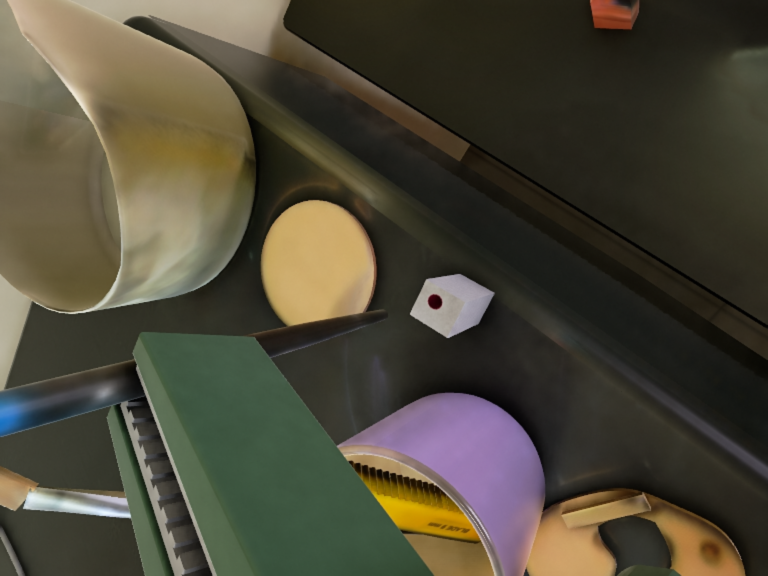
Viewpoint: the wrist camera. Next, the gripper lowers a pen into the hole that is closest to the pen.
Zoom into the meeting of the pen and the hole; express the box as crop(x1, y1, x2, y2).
crop(330, 230, 460, 360)
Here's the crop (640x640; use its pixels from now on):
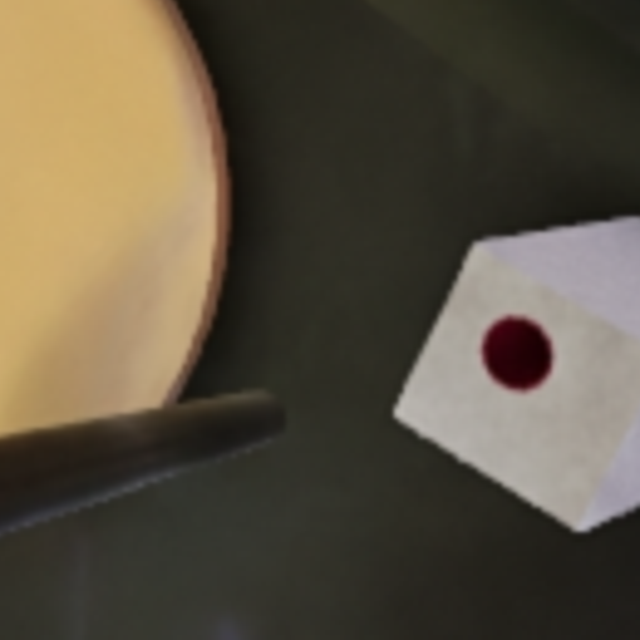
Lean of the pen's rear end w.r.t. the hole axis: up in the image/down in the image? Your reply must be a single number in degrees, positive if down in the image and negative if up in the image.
-0.2
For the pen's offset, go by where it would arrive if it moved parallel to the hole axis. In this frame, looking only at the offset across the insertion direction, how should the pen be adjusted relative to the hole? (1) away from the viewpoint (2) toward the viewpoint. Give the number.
2
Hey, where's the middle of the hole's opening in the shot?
(517, 353)
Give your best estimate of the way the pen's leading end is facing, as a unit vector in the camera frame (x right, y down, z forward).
[0.47, -0.07, 0.88]
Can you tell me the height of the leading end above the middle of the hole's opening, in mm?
33.6
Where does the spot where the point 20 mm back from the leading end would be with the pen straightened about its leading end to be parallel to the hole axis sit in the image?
(128, 451)
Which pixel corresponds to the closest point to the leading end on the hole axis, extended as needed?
(343, 400)
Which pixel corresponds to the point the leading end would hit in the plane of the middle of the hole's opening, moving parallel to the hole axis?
(450, 366)
